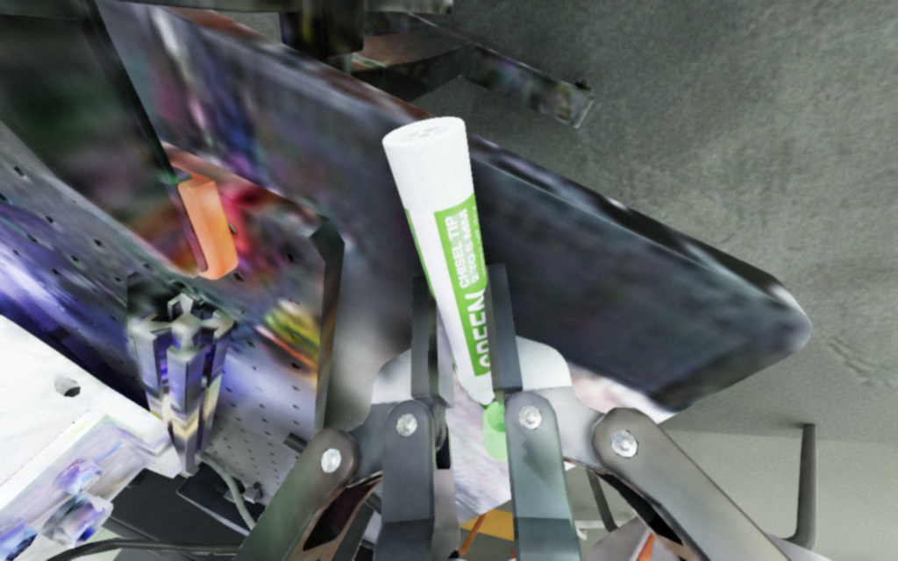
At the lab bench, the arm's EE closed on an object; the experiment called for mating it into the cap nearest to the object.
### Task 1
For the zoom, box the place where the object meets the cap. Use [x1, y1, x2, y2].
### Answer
[410, 340, 530, 460]
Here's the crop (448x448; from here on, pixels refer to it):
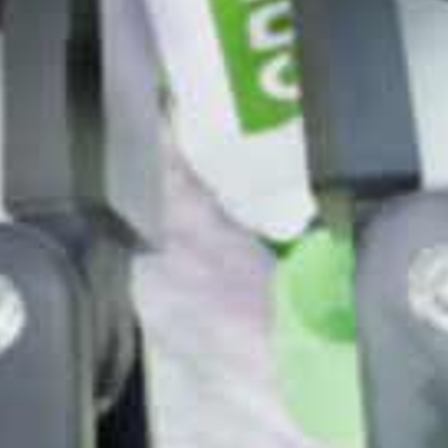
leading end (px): (283, 241)
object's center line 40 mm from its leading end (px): (230, 22)
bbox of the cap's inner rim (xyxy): [287, 238, 400, 343]
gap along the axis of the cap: 10.0 mm
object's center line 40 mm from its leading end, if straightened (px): (261, 10)
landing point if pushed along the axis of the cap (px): (287, 287)

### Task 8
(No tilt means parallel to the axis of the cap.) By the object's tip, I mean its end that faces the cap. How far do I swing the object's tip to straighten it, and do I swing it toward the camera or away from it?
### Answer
1.8°, toward the camera

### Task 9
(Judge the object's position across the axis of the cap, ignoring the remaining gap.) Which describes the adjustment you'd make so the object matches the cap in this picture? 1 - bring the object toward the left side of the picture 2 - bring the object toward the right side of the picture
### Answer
2

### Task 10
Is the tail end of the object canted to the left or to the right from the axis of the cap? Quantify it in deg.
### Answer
left, 4.4°

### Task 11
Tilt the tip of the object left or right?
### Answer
Left
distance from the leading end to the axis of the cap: 6.8 mm
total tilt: 4.7°
